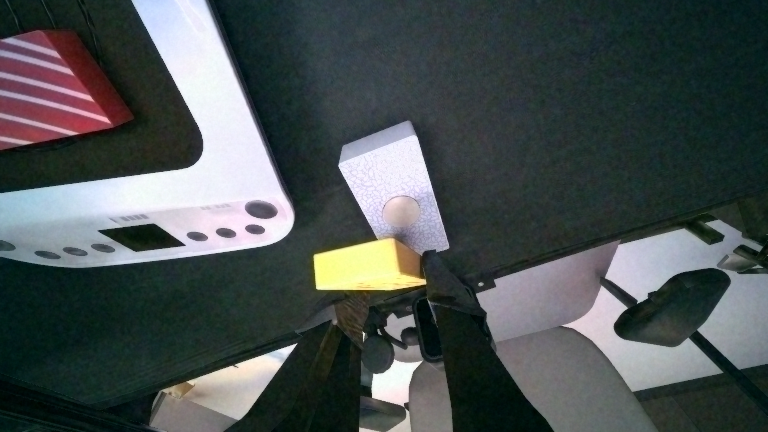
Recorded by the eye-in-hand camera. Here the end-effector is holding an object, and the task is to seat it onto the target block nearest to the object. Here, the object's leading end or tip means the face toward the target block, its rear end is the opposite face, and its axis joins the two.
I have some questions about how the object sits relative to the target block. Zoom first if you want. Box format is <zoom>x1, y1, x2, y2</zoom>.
<zoom>220, 130, 520, 430</zoom>
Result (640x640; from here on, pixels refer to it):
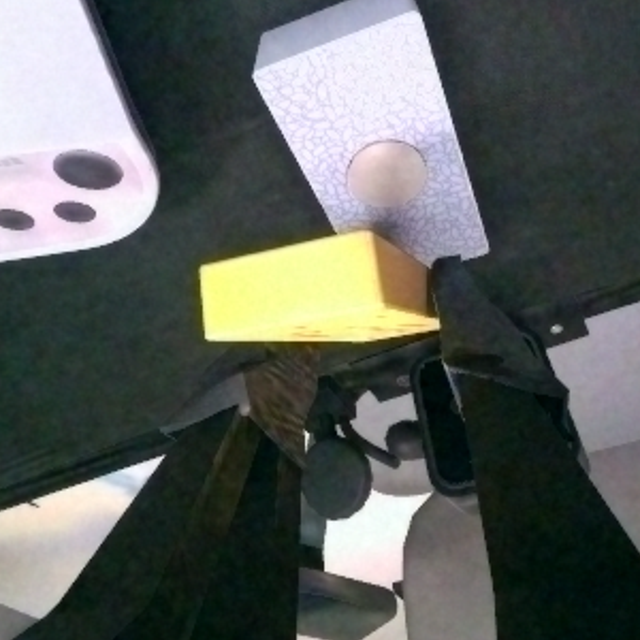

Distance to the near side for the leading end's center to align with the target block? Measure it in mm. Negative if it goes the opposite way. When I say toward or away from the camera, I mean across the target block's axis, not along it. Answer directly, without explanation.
0.3

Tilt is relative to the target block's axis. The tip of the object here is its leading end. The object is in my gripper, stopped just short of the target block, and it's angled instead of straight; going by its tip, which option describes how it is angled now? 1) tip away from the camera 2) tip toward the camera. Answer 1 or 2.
2

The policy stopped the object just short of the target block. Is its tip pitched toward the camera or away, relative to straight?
Its tip is pitched toward the camera.

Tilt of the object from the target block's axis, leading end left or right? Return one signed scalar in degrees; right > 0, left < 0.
-2.3

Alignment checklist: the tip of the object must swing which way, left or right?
right

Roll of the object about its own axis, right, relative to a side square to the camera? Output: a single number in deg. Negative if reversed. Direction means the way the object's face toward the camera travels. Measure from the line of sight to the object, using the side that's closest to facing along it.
-15.7
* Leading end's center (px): (360, 274)
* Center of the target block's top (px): (387, 176)
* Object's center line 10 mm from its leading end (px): (369, 327)
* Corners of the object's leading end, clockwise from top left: (193, 261), (369, 221), (454, 281), (356, 299)
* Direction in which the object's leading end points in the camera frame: [-0.15, -0.94, 0.31]
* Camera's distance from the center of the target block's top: 13.3 cm
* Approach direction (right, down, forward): [-0.04, -0.59, 0.81]
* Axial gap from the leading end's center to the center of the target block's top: 30.0 mm
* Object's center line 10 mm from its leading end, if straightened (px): (364, 314)
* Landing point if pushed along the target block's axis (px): (353, 181)
